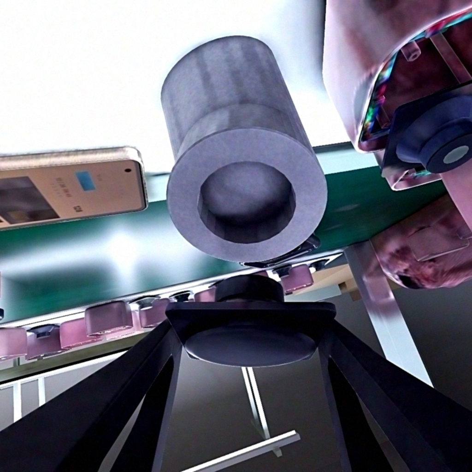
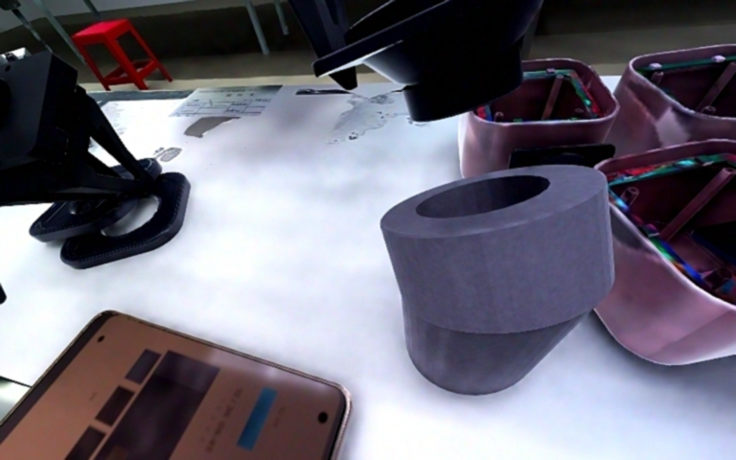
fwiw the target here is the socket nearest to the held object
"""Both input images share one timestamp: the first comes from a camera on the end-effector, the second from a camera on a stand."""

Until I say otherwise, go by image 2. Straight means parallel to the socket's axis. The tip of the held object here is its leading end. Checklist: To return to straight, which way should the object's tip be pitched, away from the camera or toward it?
The tip should be pitched 12° toward the camera.
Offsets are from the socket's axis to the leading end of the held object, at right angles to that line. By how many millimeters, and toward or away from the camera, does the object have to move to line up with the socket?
20.9 mm away from the camera.
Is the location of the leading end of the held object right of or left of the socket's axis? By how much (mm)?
Right, 1.4 mm
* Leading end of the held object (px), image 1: [249, 290]
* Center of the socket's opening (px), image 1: [246, 206]
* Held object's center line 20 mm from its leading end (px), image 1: [249, 339]
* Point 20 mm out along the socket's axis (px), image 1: [247, 235]
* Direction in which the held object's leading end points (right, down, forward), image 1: [0.02, -0.79, 0.62]
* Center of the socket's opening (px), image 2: [477, 194]
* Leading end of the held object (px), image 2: [463, 102]
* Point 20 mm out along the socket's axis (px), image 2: [465, 137]
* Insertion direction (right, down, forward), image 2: [0.29, 0.92, 0.27]
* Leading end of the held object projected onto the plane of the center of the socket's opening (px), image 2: [485, 211]
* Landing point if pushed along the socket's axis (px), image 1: [247, 242]
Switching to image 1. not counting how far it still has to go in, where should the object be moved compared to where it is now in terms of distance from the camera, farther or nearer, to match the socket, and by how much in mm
nearer, 21.0 mm
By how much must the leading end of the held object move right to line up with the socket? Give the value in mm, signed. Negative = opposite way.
-0.1
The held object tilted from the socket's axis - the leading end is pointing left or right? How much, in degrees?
Right, 1 degree
